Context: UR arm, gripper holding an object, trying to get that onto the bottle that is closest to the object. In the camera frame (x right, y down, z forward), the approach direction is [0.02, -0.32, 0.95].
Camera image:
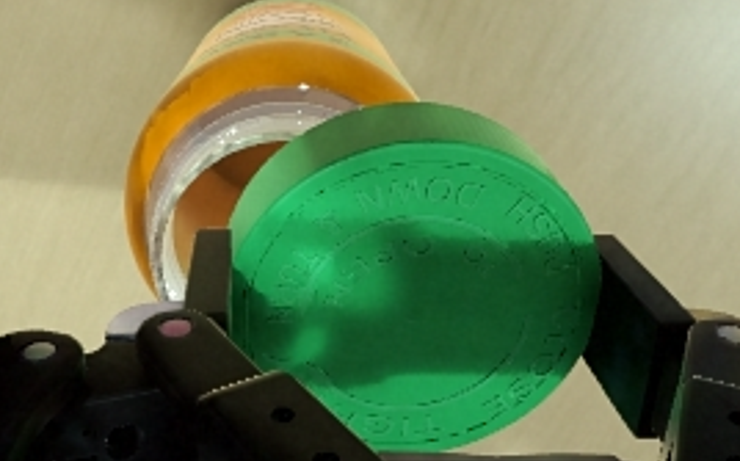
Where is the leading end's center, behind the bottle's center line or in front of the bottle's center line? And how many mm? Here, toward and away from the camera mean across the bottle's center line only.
3 mm in front
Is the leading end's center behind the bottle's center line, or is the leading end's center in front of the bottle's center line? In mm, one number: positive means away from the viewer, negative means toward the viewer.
-3
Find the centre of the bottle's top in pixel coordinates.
[288, 265]
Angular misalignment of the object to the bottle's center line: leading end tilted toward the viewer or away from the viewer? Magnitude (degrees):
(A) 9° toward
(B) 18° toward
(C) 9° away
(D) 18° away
A
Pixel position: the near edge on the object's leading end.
[375, 104]
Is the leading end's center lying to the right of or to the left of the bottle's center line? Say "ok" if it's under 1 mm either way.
right
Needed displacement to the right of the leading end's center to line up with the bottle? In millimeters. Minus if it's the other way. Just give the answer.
-23
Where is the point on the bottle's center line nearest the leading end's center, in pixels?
[288, 296]
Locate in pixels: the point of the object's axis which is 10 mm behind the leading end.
[404, 292]
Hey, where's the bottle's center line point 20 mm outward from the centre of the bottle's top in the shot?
[289, 303]
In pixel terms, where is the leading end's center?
[395, 265]
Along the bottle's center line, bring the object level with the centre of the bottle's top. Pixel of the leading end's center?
[385, 236]
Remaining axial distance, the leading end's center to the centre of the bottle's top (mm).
17 mm
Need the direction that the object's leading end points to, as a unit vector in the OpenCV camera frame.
[-0.03, -0.46, 0.89]
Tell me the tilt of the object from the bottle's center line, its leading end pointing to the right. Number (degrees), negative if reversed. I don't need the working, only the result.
-1
